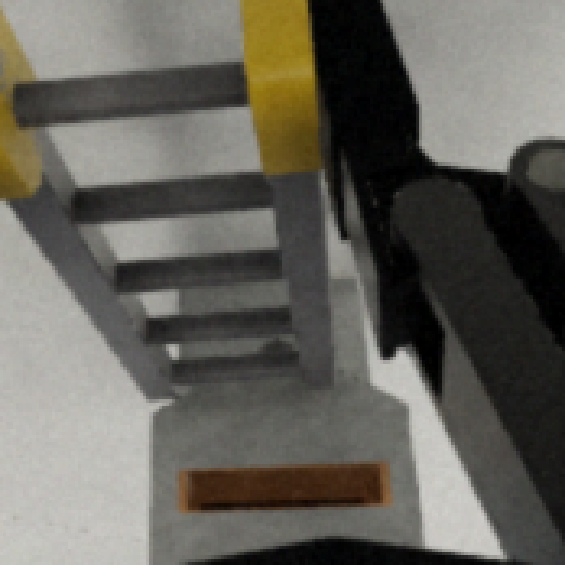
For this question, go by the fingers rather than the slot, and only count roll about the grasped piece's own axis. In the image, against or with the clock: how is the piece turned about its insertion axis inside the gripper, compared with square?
with the clock
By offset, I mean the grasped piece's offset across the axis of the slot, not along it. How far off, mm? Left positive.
6.9 mm
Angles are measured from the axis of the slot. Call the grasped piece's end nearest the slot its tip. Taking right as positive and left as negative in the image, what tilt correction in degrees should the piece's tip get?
-4°
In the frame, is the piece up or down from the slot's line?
It's up from the line in the frame.
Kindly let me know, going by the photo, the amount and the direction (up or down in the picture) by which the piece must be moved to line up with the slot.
Down, 17.3 mm
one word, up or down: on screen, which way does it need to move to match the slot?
down
